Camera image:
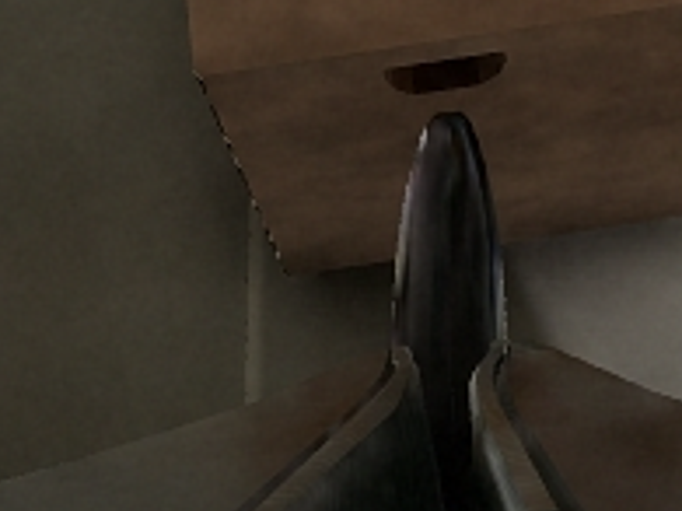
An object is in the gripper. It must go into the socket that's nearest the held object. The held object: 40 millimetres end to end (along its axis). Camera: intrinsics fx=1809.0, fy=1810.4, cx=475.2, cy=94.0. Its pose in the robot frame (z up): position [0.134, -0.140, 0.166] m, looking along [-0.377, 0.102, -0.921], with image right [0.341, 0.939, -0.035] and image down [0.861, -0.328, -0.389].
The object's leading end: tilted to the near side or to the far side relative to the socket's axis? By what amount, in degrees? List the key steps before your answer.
If it were straight, the object would be seen about 68° from end-on
It's seen about 54° from end-on
Its rear end leans 68 - 54 = 14° to the near side, so its leading end points to the far side
Final answer: far side, 14 deg
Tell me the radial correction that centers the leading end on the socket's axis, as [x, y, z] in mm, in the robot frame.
[0.0, 0.2, 3.2]
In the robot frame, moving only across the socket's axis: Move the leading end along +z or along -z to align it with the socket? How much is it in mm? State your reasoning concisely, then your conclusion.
Move right ≈ 0.2 mm, along [0.20, 0.98, 0.01]
Move to the far side ≈ -3.2 mm, along [0.00, 0.01, -1.00]
z: 0.2 × 0.01 + -3.2 × -1.0 = 3.2 mm
Final answer: +z, 3.2 mm
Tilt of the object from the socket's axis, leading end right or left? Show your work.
Leading end at (450, 127)
20 mm back along its center line: (450, 376)
If it were straight, that would be at (492, 400)
The difference has a component of 37.6 px left
At about 15.15 px/mm, that's 37.6 / 15.15 = 2.5 mm
Its rear end leans asin(2.5 / 20) = 7° that way, so its leading end points right
Final answer: right
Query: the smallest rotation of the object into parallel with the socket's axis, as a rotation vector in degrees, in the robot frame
[3, 14, 7]
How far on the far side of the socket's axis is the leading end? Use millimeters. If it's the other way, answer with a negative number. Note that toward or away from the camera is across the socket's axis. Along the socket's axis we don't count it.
3.2
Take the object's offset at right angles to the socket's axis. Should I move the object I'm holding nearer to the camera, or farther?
I should move it nearer.
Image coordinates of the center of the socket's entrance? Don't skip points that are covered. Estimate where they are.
(446, 75)
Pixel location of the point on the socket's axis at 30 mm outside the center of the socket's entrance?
(511, 499)
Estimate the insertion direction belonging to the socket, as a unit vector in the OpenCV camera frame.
[-0.15, -0.91, 0.39]
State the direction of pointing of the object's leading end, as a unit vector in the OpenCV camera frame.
[-0.01, -0.79, 0.61]
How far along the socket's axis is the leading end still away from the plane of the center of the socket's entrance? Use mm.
2.7 mm
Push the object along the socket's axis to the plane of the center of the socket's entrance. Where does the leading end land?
(445, 93)
